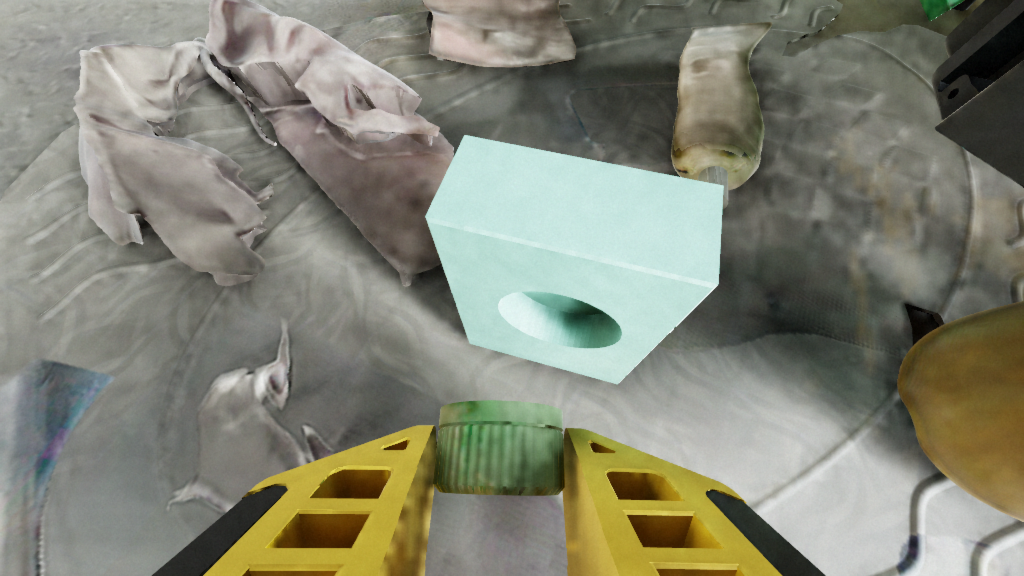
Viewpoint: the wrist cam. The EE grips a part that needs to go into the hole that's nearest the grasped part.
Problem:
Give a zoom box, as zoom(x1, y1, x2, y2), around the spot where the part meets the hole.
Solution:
zoom(330, 160, 670, 500)
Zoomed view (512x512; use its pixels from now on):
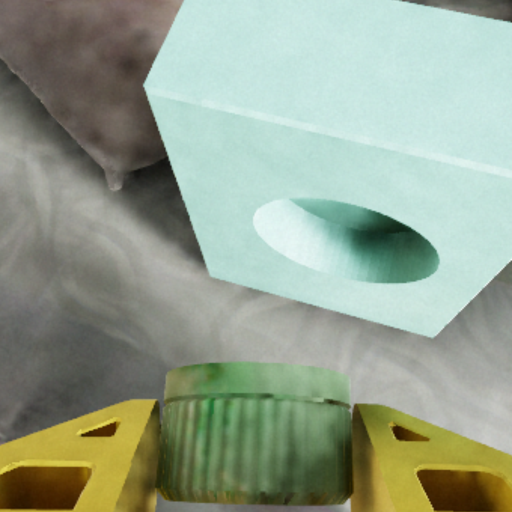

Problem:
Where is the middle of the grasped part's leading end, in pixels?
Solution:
(258, 378)

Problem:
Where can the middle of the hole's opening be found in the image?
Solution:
(343, 245)

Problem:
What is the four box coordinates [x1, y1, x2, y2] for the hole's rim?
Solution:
[253, 197, 439, 283]

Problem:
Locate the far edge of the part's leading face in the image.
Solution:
(258, 391)

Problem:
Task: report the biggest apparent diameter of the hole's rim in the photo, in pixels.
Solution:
191 px

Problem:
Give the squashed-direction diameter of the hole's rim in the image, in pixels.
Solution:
74 px

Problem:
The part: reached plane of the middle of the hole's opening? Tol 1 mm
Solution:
no

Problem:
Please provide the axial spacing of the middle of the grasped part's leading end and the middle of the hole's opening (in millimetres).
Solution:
22.5 mm

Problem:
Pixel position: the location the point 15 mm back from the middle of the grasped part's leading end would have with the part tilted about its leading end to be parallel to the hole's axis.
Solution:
(228, 481)

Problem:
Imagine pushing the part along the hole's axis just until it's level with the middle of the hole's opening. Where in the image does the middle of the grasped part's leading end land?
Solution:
(295, 249)

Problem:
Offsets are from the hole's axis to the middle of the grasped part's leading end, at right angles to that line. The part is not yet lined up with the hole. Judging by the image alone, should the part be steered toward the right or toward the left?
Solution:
Toward the right

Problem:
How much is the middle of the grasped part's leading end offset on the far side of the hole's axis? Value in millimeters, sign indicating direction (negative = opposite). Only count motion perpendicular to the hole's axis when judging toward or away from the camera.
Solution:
+7.7

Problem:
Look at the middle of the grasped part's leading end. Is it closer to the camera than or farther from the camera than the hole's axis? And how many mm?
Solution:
farther, 7.7 mm
